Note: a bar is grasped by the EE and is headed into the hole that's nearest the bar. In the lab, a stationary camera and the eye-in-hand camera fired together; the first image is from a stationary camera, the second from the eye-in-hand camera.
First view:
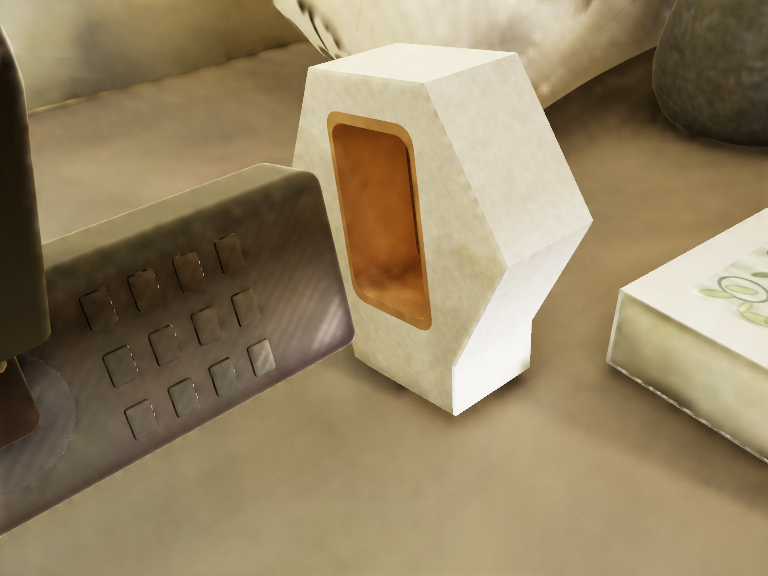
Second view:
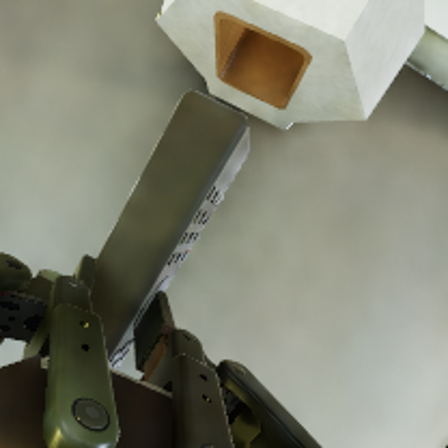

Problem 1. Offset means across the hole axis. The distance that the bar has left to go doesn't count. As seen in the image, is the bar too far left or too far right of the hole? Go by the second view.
Too far left
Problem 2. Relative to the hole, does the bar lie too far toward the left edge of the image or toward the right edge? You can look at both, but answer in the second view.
It lies too far toward the left edge.
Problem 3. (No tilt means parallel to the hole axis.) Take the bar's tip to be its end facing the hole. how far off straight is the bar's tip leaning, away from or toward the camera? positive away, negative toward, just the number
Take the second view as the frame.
-1.5°
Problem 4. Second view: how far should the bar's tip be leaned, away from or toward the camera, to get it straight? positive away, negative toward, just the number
+1.5°
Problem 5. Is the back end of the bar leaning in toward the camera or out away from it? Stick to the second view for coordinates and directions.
away
